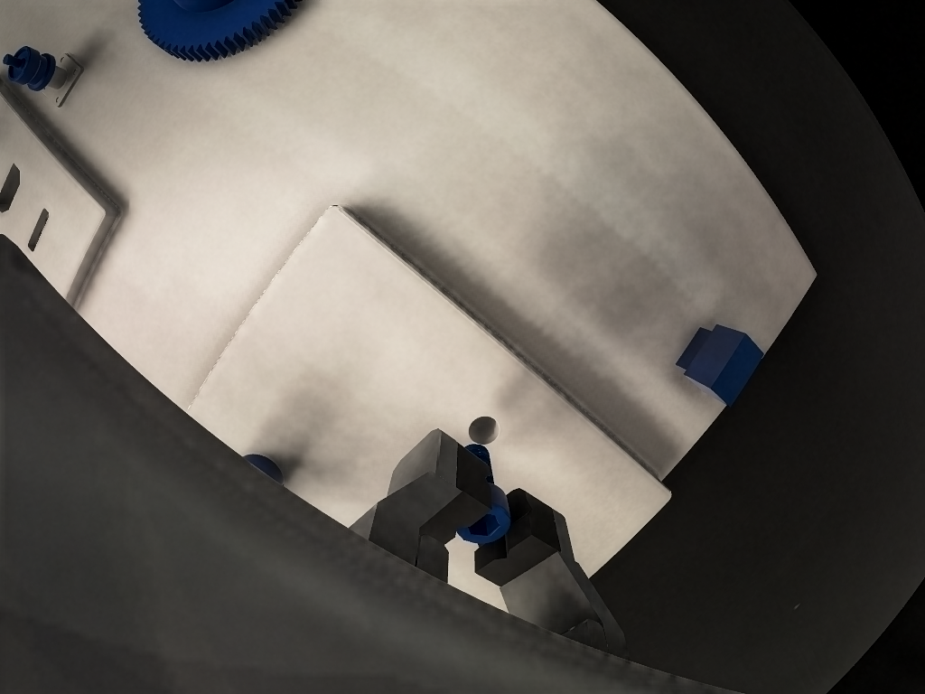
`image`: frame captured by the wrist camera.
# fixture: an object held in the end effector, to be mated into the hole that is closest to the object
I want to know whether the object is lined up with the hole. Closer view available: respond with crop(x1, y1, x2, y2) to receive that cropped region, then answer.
crop(430, 370, 540, 480)
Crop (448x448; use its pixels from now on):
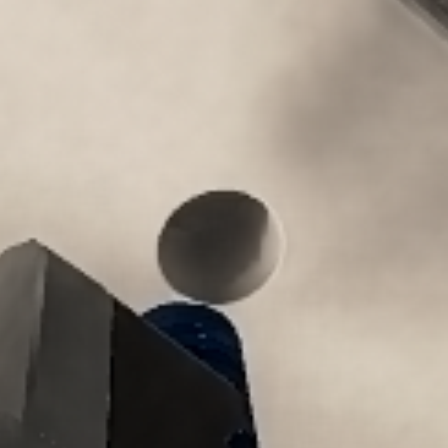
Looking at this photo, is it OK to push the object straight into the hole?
Not yet. Tilt the object's back end 5° to the right and 6° toward the viewer, pivoting on its leading end. Shift the object 4.8 mm to the right and 0.6 mm toward the viewer. Then slide it straight in.
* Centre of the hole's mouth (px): [220, 248]
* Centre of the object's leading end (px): [180, 346]
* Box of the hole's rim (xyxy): [159, 191, 281, 303]
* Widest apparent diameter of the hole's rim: 123 px
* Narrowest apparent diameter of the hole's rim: 110 px
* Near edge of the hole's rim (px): [203, 194]
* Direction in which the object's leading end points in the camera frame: [-0.04, -0.34, 0.94]
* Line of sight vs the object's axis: 34°
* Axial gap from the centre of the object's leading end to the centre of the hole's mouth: 11.6 mm
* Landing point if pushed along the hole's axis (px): [160, 275]
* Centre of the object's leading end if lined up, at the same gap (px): [245, 317]
